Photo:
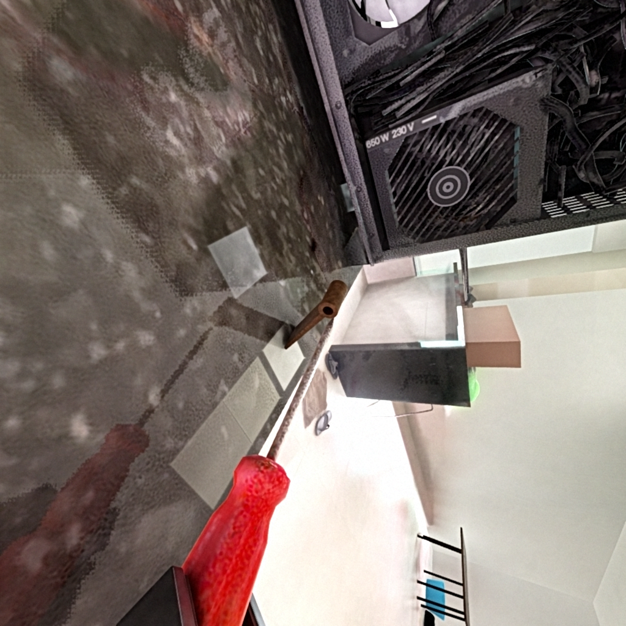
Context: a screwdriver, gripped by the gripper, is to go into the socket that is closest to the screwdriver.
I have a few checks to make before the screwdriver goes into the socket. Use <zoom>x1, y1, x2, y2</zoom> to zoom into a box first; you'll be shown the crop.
<zoom>290, 280, 390, 380</zoom>
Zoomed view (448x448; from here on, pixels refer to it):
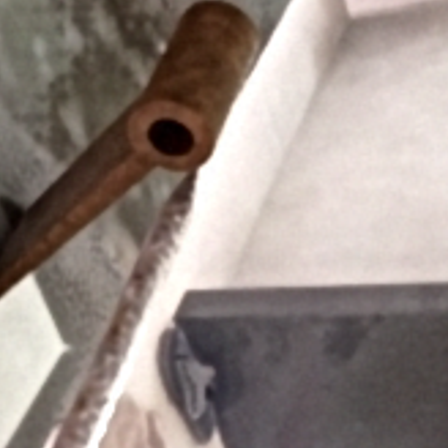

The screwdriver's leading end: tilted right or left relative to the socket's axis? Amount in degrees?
0 deg

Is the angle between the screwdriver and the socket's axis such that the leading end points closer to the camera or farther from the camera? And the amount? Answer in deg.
closer, 4 deg
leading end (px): [195, 170]
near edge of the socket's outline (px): [177, 121]
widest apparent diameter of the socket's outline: 50 px
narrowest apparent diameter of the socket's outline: 35 px
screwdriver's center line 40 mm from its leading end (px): [95, 396]
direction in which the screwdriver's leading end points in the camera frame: [0.36, -0.68, 0.64]
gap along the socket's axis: 4 mm
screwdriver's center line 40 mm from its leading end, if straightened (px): [103, 385]
